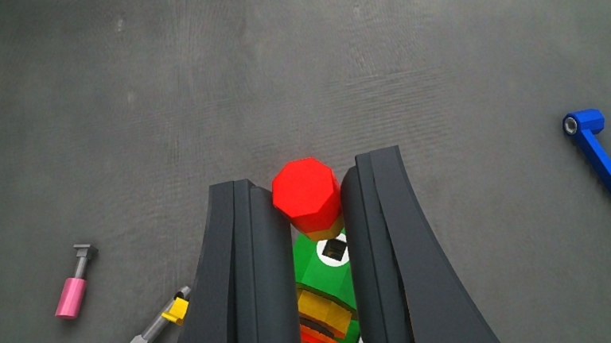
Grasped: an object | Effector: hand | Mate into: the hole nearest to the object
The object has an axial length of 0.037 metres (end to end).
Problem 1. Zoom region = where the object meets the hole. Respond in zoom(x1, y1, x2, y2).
zoom(280, 170, 390, 280)
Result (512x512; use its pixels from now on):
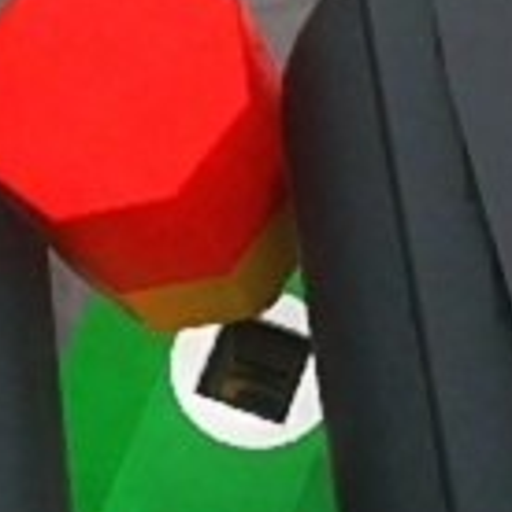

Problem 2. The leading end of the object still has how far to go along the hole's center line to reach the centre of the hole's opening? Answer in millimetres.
14.0 mm

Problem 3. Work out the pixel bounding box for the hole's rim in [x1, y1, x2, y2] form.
[199, 313, 310, 420]

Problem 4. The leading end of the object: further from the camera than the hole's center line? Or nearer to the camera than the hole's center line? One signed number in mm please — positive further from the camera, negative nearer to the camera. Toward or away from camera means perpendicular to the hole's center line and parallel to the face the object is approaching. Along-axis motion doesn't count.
0.5

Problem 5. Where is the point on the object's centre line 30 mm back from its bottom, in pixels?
(137, 126)

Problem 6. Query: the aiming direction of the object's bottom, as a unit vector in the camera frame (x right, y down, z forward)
[0.29, 0.45, 0.85]

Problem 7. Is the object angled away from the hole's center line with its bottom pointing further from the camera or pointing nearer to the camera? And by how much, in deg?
further, 4.1 deg

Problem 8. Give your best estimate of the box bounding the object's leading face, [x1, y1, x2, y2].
[224, 260, 288, 321]

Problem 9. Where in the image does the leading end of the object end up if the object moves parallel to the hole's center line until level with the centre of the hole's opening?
(255, 360)

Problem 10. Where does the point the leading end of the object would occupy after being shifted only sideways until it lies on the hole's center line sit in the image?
(256, 297)

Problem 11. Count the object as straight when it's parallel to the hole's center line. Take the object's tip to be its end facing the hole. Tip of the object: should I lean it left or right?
Left.

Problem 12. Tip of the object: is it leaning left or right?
Right.

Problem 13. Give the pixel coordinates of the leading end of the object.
(256, 290)

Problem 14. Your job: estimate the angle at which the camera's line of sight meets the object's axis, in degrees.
22.6 deg

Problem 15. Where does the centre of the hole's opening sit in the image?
(255, 365)
